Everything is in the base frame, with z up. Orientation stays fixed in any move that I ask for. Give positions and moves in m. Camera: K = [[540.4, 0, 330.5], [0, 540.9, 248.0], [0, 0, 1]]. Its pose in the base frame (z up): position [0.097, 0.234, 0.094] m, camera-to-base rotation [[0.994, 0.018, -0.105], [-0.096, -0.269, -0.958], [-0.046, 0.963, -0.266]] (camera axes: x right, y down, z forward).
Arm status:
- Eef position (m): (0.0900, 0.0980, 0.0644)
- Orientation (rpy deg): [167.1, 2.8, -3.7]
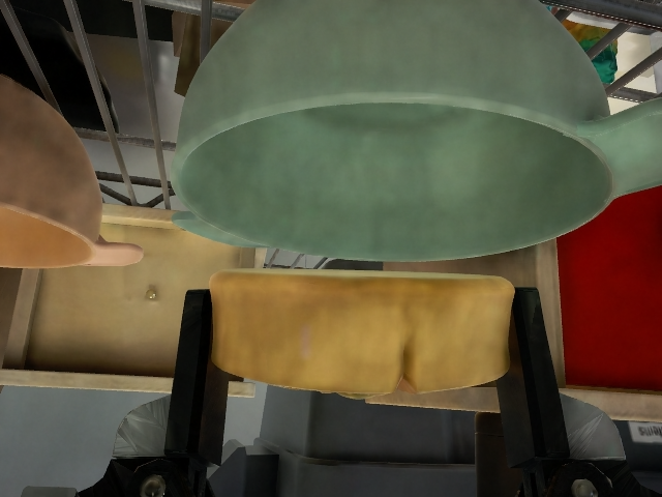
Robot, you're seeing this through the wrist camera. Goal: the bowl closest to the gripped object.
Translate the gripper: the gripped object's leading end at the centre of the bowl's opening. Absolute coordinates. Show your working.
Now at (0.0900, 0.0980, 0.0644)
Move by (0.0054, -0.0142, -0.0223)
x: 0.0900 + 0.0054 = 0.0954
y: 0.0980 - 0.0142 = 0.0838
z: 0.0644 - 0.0223 = 0.0421
Final answer: (0.0954, 0.0838, 0.0421)
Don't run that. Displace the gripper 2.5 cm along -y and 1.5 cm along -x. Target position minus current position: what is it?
(-0.0150, -0.0250, 0.0000)
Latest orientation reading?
[167.1, 2.8, -3.7]
